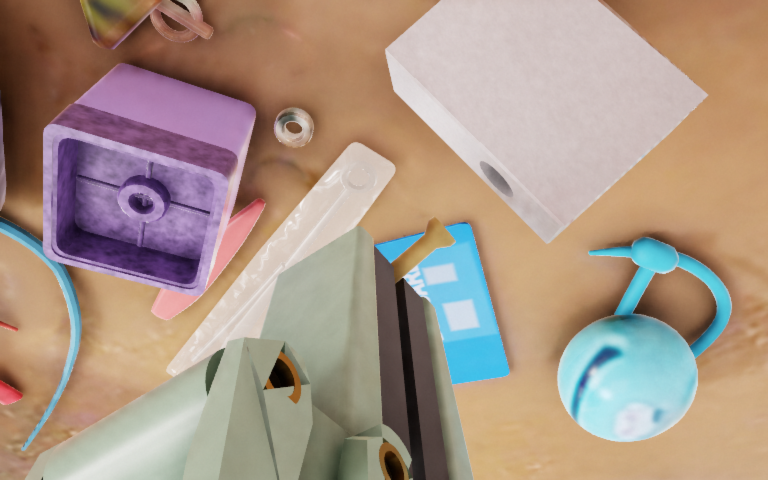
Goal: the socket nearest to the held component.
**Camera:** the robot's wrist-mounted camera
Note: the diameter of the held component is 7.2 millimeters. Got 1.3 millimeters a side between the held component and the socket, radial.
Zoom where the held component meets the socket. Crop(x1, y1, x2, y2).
crop(350, 160, 540, 350)
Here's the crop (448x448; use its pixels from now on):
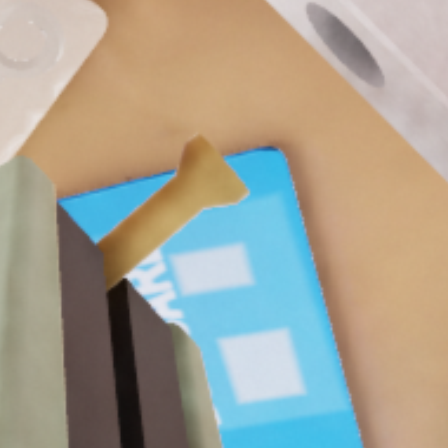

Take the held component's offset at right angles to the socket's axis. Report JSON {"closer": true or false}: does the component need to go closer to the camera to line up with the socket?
{"closer": true}

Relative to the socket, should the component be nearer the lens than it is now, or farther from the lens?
Nearer
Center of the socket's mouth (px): (344, 45)
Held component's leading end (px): (223, 163)
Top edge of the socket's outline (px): (306, 3)
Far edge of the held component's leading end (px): (221, 164)
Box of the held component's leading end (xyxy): [197, 132, 249, 193]
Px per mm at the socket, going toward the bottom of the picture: 11.5
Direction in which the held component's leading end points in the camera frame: [0.76, -0.65, -0.02]
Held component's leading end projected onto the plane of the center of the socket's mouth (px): (341, 57)
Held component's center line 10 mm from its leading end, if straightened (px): (140, 237)
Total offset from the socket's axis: 3.7 mm
